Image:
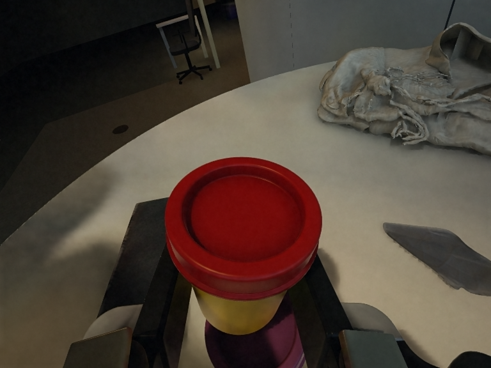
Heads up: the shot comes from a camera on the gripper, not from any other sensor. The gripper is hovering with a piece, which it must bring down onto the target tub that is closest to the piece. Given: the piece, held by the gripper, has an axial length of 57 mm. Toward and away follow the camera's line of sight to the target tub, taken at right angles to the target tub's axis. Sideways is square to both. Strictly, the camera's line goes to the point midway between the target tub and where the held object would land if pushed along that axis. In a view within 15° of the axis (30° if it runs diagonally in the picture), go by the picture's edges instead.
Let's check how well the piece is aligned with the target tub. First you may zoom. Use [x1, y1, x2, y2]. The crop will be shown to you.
[90, 78, 380, 368]
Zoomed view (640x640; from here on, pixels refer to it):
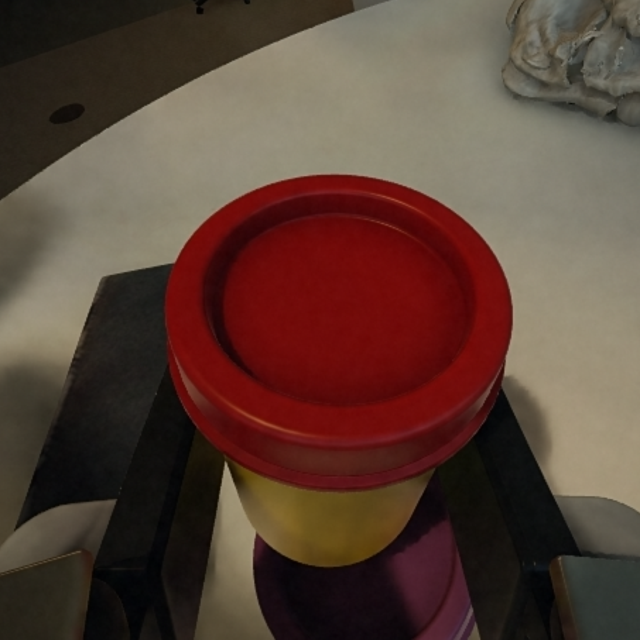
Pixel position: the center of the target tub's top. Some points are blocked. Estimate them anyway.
(361, 538)
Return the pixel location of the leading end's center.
(329, 464)
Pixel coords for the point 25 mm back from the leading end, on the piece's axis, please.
(333, 403)
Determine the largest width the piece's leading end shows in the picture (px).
187
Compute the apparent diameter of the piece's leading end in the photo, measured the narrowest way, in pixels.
182
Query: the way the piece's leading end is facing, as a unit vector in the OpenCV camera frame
[-0.04, 0.71, 0.70]
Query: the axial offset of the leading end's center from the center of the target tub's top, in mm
16.0
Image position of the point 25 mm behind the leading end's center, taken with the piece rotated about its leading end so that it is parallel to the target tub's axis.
(296, 402)
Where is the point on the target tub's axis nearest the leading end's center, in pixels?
(346, 511)
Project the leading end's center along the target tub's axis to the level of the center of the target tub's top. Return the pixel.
(345, 494)
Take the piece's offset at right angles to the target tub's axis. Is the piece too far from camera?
Yes
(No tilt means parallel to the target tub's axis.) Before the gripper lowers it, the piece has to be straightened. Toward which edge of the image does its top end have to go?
Left
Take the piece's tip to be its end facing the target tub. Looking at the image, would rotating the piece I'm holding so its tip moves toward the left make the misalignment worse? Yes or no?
Yes
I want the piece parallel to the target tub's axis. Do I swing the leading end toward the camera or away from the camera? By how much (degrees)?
8° toward
